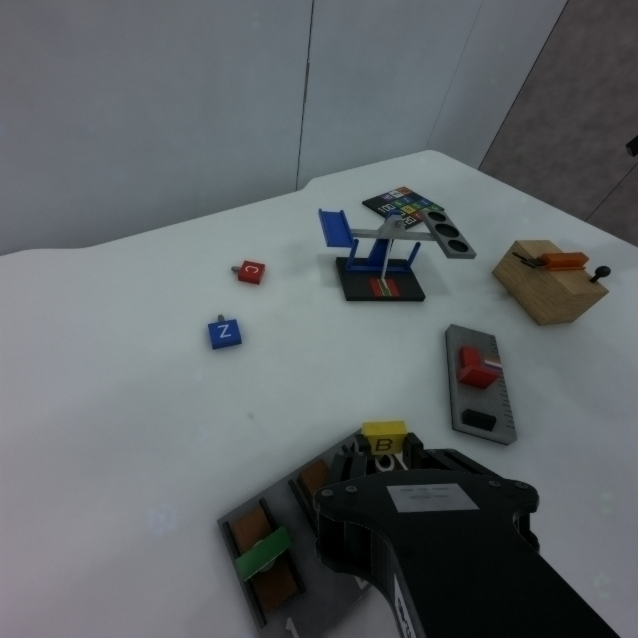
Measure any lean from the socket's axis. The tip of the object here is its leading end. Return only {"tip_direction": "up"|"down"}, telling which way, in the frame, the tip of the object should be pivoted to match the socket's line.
{"tip_direction": "up"}

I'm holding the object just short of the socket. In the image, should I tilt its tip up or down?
Up

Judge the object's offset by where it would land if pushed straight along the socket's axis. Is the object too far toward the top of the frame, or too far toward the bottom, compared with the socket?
Too far toward the top

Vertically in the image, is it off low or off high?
High

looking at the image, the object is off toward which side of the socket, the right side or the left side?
the left side

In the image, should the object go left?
No

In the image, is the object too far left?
Yes

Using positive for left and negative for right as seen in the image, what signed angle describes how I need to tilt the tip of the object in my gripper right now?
9°

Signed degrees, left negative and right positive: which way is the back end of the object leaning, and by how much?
-9°
